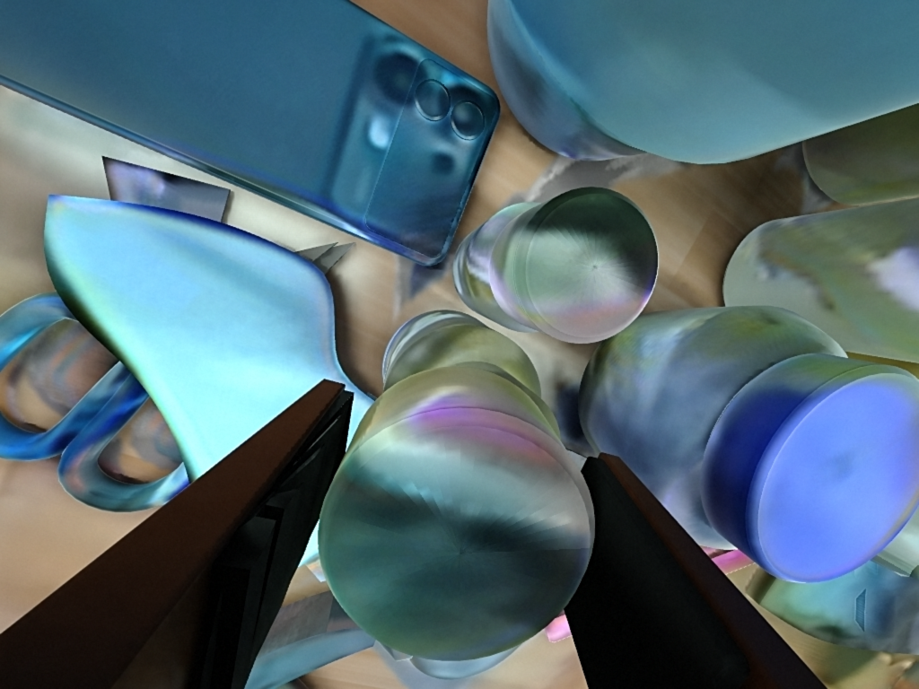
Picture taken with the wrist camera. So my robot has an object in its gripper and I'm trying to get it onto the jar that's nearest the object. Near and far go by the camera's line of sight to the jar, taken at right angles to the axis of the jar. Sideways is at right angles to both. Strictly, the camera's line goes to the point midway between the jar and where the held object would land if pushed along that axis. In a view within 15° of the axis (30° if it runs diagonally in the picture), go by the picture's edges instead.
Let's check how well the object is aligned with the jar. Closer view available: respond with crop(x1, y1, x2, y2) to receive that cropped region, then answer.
crop(250, 270, 630, 650)
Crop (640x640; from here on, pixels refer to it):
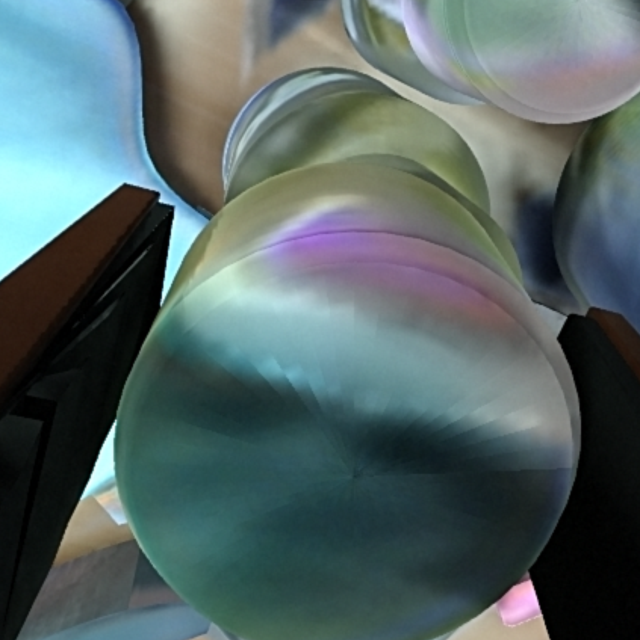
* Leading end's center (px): (342, 336)
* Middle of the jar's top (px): (407, 307)
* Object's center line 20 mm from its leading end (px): (349, 453)
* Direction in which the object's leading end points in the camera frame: [-0.05, -0.21, 0.98]
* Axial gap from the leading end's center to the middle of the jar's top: 7.3 mm
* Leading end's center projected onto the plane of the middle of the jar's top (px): (333, 308)
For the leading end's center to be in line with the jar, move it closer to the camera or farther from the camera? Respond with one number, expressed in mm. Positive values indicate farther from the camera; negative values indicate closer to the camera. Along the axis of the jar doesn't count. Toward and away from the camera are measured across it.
5.2
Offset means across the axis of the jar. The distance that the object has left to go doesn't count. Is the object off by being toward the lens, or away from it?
Toward the lens, 5.2 mm.
